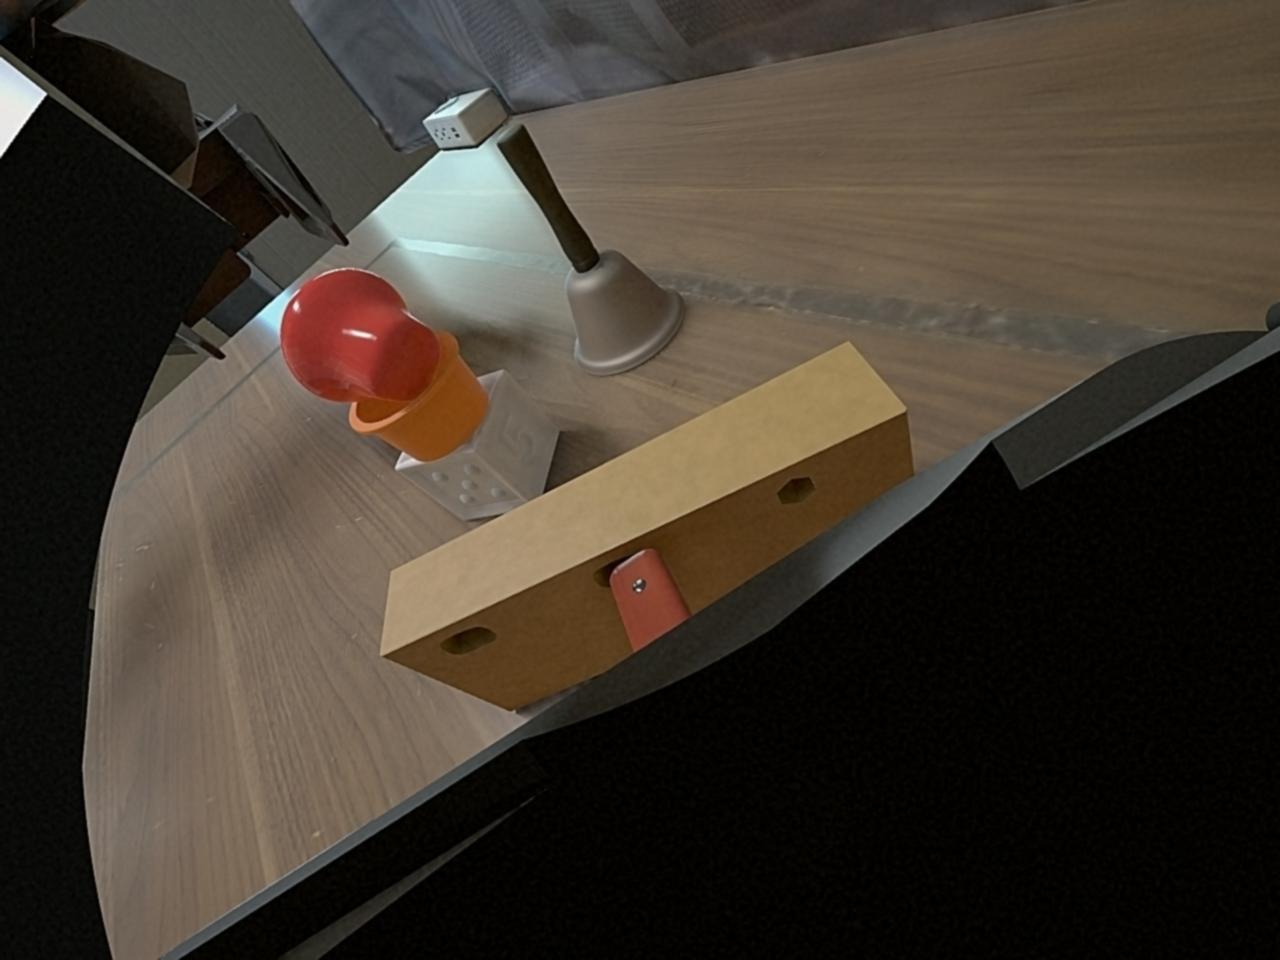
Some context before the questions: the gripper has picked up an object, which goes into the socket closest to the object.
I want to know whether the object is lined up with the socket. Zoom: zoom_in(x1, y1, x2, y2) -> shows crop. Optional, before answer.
zoom_in(500, 450, 730, 680)
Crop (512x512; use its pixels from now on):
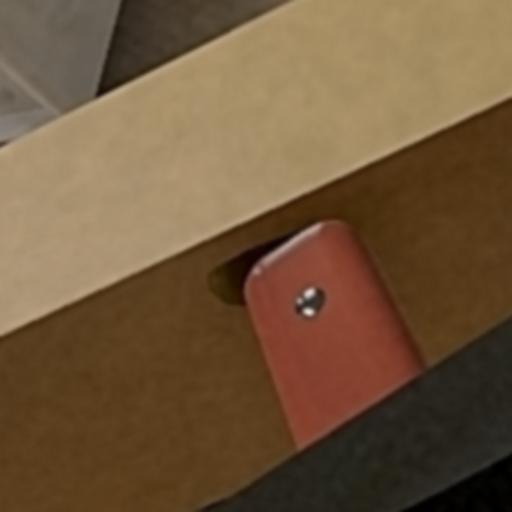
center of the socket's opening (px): [270, 269]
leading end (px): [301, 255]
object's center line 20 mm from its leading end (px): [347, 363]
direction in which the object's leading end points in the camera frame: [-0.28, -0.50, 0.82]
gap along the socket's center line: 3.7 mm
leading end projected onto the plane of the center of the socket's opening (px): [295, 232]
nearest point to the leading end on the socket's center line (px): [275, 291]
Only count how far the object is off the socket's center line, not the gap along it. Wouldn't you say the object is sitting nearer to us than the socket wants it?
Yes
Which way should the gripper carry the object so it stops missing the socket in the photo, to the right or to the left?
It should carry it to the left.
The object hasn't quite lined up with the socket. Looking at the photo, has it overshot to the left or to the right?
It has overshot to the right.
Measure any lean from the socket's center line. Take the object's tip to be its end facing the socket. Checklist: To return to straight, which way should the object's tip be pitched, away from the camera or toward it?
The tip should be pitched 14° toward the camera.
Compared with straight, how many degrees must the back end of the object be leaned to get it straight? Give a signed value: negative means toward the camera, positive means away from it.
+14°
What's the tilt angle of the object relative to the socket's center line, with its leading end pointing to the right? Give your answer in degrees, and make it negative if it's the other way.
-6
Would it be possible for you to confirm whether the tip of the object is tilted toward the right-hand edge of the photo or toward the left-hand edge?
It is tilted toward the left-hand edge.
